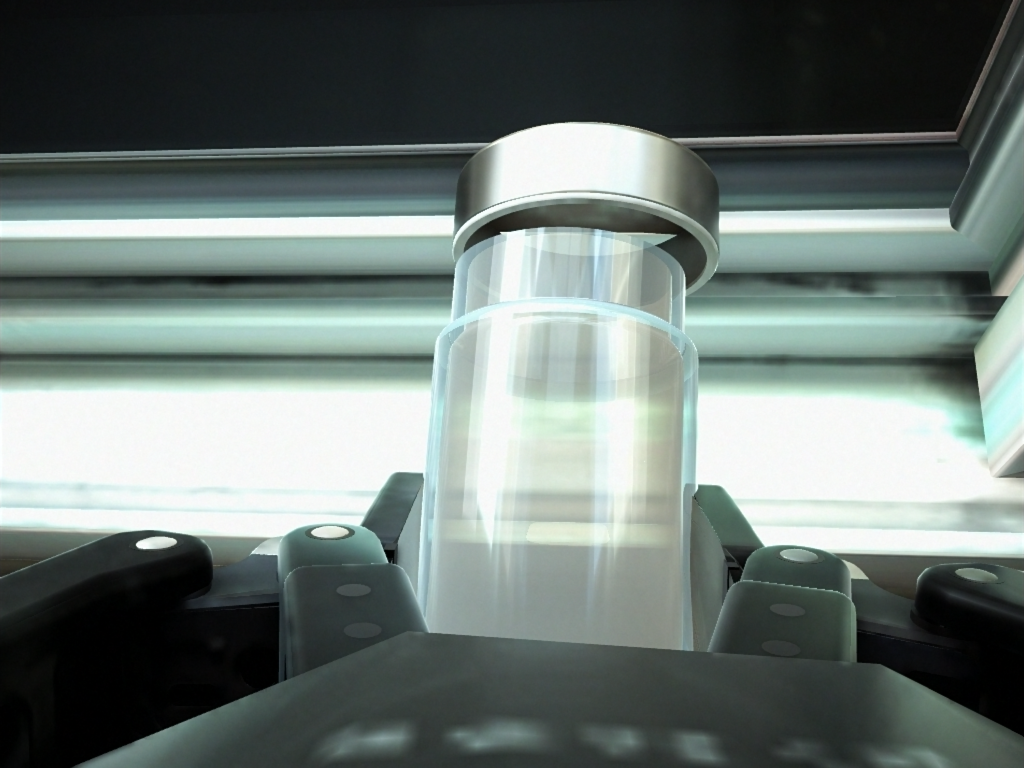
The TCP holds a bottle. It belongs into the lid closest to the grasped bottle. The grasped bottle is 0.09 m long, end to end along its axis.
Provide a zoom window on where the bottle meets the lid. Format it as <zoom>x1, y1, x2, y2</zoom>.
<zoom>270, 120, 850, 700</zoom>
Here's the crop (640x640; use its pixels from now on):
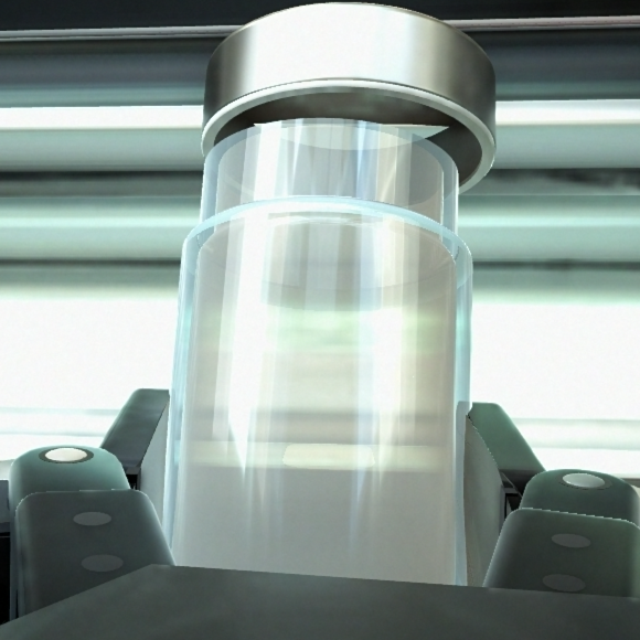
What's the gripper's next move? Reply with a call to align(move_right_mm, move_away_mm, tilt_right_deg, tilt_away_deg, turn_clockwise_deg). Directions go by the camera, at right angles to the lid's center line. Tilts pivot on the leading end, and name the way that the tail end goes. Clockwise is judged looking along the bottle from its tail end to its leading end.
align(2.3, -2.0, 0, 0, 0)
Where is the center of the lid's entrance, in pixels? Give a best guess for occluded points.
(346, 156)
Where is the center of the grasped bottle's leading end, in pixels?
(330, 175)
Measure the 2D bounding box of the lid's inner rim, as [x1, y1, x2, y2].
[214, 91, 482, 210]
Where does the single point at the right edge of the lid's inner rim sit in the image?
(482, 161)
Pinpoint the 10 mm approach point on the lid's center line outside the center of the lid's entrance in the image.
(344, 217)
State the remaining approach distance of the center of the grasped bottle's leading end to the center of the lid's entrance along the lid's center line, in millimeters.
2 mm
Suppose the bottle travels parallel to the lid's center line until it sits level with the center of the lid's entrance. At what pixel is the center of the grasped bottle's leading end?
(330, 162)
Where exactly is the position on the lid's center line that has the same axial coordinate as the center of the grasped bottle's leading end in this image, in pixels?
(346, 170)
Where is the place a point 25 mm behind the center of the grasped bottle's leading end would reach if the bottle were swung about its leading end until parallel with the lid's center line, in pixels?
(323, 332)
